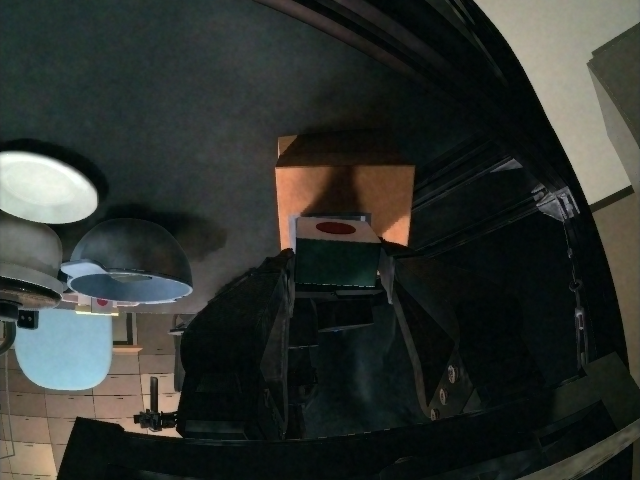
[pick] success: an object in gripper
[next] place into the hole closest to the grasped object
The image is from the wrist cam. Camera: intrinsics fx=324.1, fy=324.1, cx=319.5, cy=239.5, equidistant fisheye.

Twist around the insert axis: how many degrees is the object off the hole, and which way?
5.9°, clockwise
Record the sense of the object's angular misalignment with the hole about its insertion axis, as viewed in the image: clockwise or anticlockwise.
clockwise
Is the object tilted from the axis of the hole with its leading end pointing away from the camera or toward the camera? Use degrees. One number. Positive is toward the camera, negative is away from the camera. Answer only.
-9.1
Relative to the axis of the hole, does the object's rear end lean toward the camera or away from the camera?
Toward
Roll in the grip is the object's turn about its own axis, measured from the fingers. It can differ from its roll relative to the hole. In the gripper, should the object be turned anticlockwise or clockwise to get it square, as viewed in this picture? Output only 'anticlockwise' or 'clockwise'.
anticlockwise
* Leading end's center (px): [330, 237]
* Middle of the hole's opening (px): [330, 235]
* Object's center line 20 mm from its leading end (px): [333, 250]
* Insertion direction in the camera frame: [-0.04, -0.46, 0.89]
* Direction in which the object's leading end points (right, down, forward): [-0.04, -0.31, 0.95]
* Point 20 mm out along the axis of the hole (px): [333, 254]
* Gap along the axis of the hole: 0.0026 m
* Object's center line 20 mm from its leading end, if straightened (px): [333, 256]
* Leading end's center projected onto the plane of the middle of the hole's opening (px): [330, 235]
